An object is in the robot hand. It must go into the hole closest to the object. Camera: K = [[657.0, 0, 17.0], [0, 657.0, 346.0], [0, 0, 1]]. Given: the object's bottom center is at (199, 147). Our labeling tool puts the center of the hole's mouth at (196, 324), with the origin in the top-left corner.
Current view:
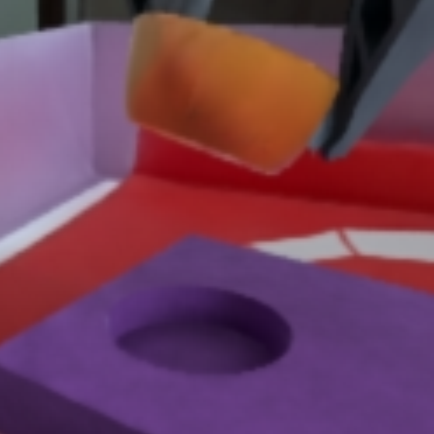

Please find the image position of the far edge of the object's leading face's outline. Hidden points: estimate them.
(193, 147)

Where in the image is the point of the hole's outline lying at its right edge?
(292, 334)

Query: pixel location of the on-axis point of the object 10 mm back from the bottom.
(222, 93)

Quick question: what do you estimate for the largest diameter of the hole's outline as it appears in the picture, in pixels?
188 px

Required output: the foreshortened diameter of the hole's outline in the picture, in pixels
87 px

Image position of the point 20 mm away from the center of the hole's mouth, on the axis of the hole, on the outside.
(206, 237)

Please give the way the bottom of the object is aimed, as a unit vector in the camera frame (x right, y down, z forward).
[-0.34, 0.88, 0.32]

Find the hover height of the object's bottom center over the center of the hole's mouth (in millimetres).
37.4 mm

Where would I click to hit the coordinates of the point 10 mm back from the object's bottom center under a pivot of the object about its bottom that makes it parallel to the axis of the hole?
(205, 90)

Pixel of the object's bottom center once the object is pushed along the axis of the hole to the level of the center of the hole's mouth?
(180, 321)

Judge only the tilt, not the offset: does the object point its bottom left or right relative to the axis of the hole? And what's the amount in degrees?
Left, 18°

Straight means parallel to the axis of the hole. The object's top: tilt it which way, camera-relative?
Toward the camera.

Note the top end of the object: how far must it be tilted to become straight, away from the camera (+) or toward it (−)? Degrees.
-17°
